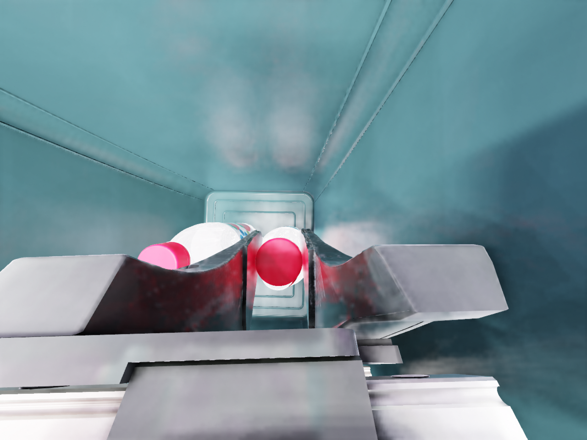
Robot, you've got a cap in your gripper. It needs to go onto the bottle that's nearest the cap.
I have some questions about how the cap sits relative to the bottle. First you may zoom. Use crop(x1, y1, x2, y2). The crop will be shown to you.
crop(200, 210, 330, 340)
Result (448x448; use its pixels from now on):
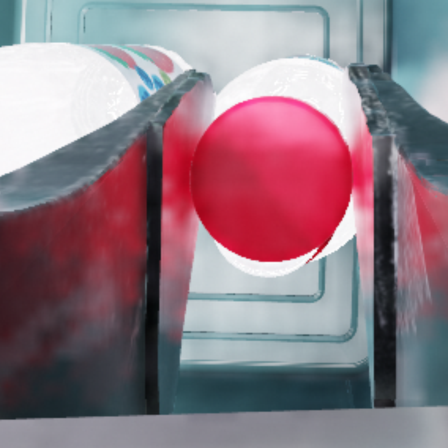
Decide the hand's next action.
Swing the cap's tail end 5° down in the image, pivoting on its leading end. Move the cap 2 mm left and 11 mm down in the image. Then push it straight on.
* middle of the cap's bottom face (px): x=276, y=171
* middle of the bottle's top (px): x=267, y=219
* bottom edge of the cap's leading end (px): x=276, y=250
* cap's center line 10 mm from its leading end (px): x=272, y=176
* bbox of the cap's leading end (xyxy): [200, 95, 352, 250]
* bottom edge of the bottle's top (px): x=267, y=278
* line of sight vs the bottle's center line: 16°
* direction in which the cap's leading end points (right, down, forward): [0.02, 0.12, 0.99]
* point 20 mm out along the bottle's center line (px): x=256, y=248
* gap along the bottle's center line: 3 mm
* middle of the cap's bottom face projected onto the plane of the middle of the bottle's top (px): x=278, y=168
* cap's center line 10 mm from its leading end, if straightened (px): x=272, y=181
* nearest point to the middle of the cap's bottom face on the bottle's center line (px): x=266, y=223
